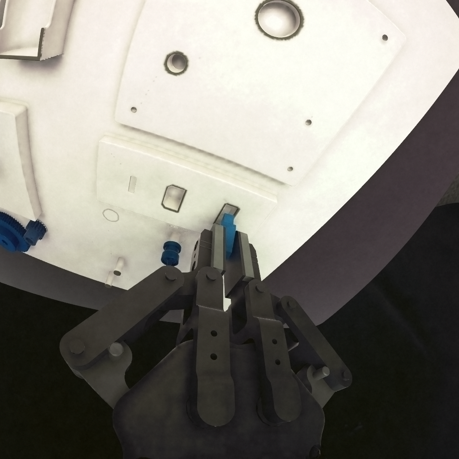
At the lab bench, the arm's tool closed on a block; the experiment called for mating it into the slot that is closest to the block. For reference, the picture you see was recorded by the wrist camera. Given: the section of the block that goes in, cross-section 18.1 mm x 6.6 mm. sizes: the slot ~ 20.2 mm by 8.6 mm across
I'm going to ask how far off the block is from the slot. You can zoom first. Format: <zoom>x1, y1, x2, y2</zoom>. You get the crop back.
<zoom>180, 170, 280, 270</zoom>
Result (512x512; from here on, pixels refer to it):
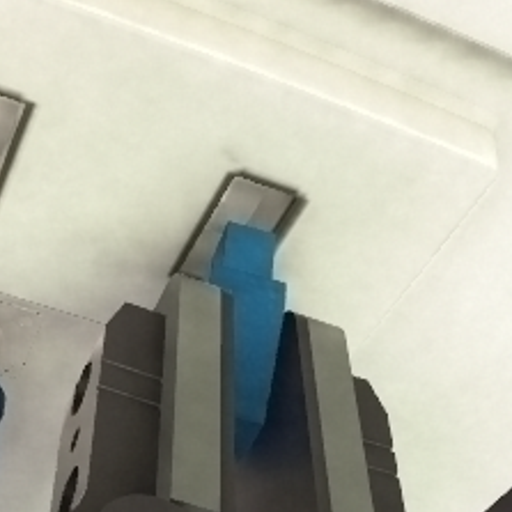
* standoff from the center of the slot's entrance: 3.5 mm
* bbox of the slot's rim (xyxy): [176, 176, 297, 295]
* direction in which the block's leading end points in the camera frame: [0.07, -0.77, 0.63]
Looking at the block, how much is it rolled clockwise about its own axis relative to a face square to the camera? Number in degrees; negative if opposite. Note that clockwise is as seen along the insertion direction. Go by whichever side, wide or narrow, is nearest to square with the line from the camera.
12
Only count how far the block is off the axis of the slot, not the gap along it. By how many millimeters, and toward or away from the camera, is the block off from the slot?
2.2 mm away from the camera.
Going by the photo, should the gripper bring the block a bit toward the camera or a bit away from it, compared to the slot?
A bit toward the camera, 2.2 mm.
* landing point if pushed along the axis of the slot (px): [233, 250]
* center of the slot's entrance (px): [234, 238]
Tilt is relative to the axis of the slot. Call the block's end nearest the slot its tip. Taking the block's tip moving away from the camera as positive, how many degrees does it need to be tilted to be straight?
3°
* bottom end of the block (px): [232, 270]
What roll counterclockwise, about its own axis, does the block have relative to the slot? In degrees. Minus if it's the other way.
7
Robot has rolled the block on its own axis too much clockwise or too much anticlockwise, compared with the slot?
anticlockwise
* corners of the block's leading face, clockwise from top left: [227, 219], [277, 232], [237, 315], [191, 304]
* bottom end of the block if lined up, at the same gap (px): [233, 258]
